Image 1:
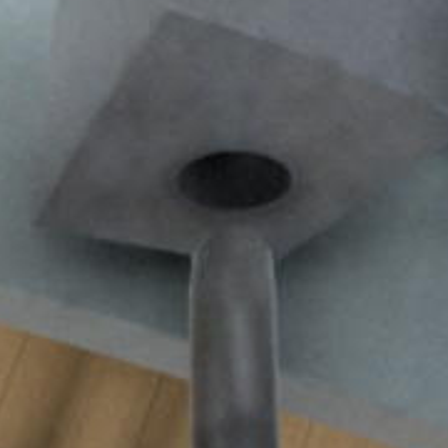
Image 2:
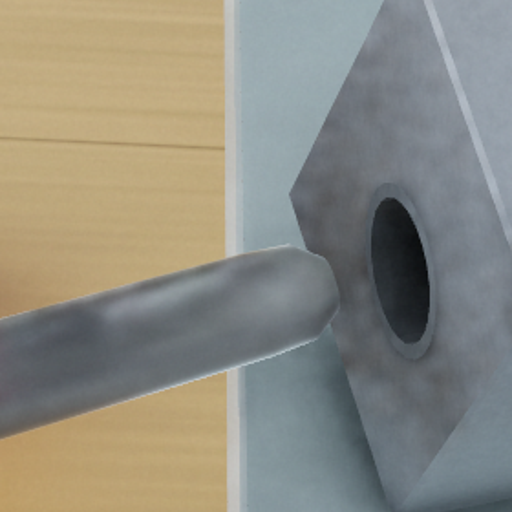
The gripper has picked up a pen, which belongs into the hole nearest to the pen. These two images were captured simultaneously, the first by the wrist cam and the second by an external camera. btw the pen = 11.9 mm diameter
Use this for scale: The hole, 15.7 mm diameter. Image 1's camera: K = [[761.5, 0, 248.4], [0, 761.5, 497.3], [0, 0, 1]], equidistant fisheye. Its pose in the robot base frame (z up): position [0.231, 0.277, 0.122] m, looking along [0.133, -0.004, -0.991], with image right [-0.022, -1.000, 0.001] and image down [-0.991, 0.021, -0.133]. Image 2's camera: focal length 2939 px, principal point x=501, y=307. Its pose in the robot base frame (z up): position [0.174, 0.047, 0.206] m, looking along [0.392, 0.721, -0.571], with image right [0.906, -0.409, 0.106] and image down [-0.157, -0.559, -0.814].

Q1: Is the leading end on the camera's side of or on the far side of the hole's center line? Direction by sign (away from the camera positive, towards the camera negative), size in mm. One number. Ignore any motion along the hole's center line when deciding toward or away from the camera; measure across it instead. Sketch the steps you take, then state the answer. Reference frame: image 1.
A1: Image 1: leading end at x=231, y=229, hole at x=233, y=182
Image 2: leading end at x=334, y=282, hole at x=399, y=271
Let g be the gap along the axis, d the offset away from image 1's camera, and s the offset to the right in image 1
s ≈ -0.4 mm
In image 1 it looks 6.4 mm out along the axis: 0.85 g + 0.52 d = 6.4
In image 2 it looks 0.1 mm across the axis (down is positive): 0.79 d + 0.61 s = 0.1
Solving: g = 7.3 mm, d = 0.4 mm
Answer: 0.4
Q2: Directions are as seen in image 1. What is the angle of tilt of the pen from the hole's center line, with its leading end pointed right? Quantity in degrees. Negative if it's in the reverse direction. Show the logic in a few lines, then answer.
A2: Leading end at x=231, y=229
20 mm back along its center line: x=233, y=374
If it were straight, that would be at x=234, y=369
The difference has a component of 0.3 px left
At about 7.83 px/mm, that's 0.3 / 7.83 = 0.0 mm
Its rear end leans asin(0.0 / 20) = 0° that way
Answer: 0
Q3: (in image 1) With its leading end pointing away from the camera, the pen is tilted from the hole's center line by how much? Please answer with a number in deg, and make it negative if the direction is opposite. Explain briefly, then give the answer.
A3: Leading end at x=231, y=229
20 mm back along its center line: x=233, y=374
If it were straight, that would be at x=234, y=369
The difference has a component of 6.6 px away from the camera
At about 2.29 px/mm, that's 6.6 / 2.29 = 2.9 mm
Its rear end leans asin(2.9 / 20) = 8° that way, so its leading end points towards the camera
Answer: -8
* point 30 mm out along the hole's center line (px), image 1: x=237, y=389
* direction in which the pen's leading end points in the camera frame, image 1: [-0.02, -1.00, -0.01]
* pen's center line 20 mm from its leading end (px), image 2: x=153, y=334
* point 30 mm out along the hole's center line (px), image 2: x=128, y=316
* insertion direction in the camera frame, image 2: [0.91, -0.16, 0.39]
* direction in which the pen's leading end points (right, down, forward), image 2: [0.91, -0.27, 0.30]
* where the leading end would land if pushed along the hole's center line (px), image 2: x=397, y=272
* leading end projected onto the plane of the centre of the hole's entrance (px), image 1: x=231, y=183
